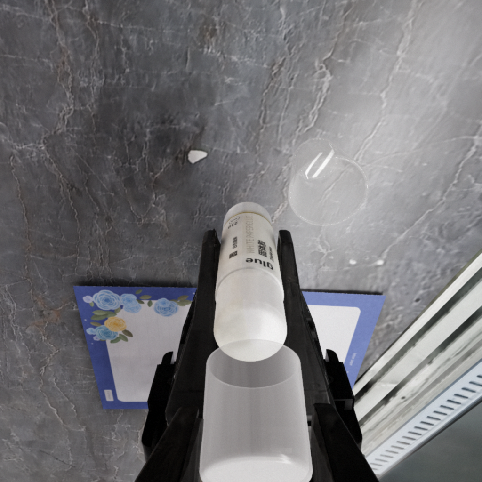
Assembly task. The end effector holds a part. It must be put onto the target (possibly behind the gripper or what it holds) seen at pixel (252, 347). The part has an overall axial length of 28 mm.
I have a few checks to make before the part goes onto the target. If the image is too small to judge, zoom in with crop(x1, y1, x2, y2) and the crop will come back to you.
crop(90, 192, 380, 482)
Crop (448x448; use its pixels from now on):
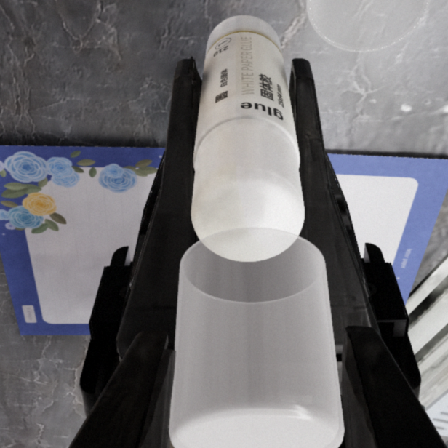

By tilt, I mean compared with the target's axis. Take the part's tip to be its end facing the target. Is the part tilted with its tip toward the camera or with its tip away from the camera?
It's tilted 7° with its tip toward the camera.

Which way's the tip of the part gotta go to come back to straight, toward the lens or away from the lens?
Away

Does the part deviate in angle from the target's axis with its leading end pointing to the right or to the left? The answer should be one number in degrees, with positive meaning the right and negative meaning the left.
1

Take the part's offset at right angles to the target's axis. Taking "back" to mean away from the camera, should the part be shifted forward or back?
back

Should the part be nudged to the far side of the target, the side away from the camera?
Yes

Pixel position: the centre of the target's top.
x=251, y=240

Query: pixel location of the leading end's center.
x=252, y=268

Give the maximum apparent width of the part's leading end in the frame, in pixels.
145 px

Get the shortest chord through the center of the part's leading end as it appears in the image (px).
77 px

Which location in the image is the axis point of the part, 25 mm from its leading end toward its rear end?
x=256, y=423

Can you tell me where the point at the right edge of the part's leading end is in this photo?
x=325, y=266

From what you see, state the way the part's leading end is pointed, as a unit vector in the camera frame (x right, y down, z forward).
[0.00, -0.67, 0.74]

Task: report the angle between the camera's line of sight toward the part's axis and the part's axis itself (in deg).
60°

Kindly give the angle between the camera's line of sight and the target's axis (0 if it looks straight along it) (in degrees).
50°

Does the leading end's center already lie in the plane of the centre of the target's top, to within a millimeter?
no

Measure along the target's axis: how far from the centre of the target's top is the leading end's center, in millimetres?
12.9 mm

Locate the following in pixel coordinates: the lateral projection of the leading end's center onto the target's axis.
x=253, y=296

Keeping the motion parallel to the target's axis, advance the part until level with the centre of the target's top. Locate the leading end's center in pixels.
x=250, y=212
